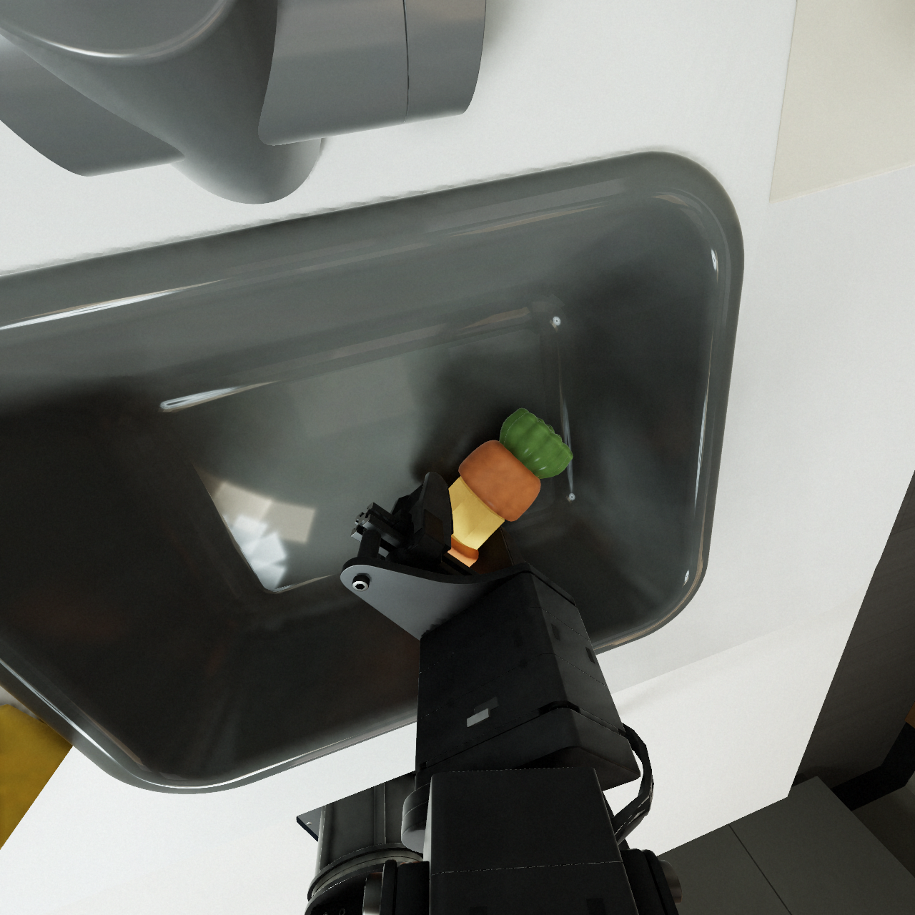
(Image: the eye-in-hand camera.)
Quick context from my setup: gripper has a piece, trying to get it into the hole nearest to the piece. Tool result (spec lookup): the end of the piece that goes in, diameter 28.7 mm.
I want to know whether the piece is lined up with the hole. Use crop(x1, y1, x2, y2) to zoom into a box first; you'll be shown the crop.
crop(440, 450, 540, 550)
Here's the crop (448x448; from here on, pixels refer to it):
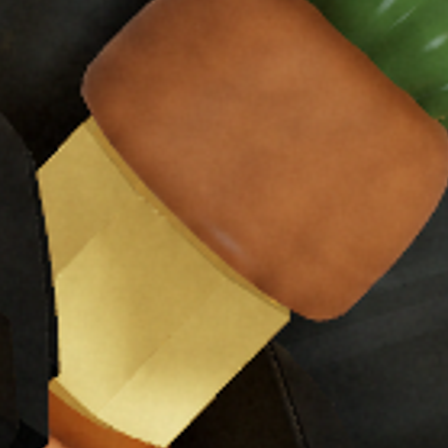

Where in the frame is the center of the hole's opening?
[199, 203]

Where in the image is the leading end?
[189, 210]

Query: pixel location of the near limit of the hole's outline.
[181, 221]

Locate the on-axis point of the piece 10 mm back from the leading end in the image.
[125, 278]

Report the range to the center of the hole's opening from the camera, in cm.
16.3 cm

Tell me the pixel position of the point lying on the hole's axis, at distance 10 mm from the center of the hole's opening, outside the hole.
[134, 272]

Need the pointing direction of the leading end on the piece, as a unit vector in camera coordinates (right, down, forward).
[0.67, -0.74, -0.12]

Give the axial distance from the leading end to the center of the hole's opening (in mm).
1.7

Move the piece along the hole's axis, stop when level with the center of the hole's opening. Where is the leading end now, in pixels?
[199, 199]
